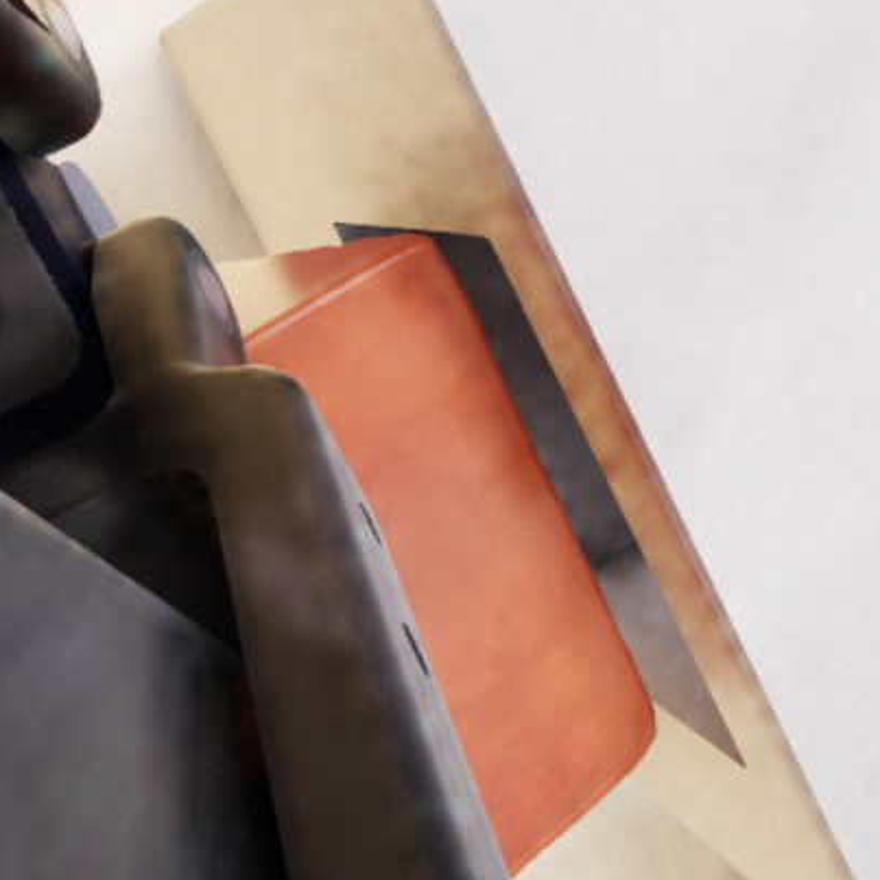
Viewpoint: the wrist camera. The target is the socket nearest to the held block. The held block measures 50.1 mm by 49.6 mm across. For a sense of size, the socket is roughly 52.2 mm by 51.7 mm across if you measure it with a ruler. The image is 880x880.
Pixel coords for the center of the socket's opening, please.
(513, 460)
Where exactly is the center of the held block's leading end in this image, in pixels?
(411, 475)
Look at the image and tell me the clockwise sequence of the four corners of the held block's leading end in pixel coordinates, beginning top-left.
(200, 265), (439, 221), (675, 737), (391, 655)
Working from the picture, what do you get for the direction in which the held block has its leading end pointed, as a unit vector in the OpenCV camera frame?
[0.74, -0.43, 0.51]
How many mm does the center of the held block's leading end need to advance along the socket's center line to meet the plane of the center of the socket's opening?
9.4 mm
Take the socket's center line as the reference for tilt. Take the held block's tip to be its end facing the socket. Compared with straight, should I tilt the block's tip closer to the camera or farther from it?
Closer to the camera.
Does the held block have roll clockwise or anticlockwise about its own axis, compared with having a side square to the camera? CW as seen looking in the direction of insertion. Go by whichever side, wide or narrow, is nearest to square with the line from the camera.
Clockwise
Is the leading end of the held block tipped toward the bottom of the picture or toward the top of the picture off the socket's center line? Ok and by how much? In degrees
Up, 3°
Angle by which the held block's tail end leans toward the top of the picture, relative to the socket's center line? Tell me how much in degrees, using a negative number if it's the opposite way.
-3
